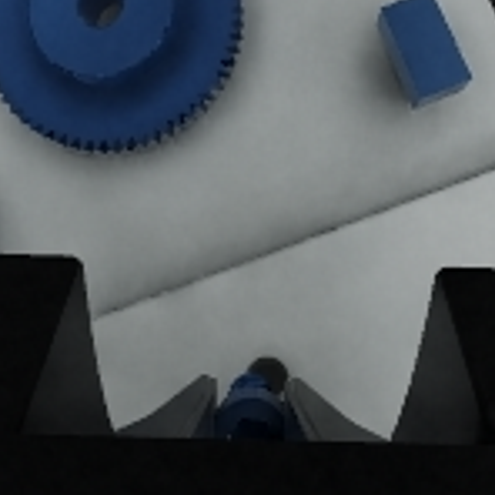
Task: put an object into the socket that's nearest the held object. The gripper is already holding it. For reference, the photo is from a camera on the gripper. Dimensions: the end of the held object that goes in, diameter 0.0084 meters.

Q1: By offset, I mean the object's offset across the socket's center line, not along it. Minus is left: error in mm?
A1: -2.1 mm

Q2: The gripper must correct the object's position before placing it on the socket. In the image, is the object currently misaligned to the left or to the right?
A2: To the left

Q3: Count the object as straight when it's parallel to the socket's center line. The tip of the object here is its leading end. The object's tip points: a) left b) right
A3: a

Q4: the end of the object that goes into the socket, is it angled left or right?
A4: left

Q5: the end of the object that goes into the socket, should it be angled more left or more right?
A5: right

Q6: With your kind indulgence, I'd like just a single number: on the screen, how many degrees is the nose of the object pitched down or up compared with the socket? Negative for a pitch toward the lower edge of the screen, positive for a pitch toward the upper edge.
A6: +4.0°
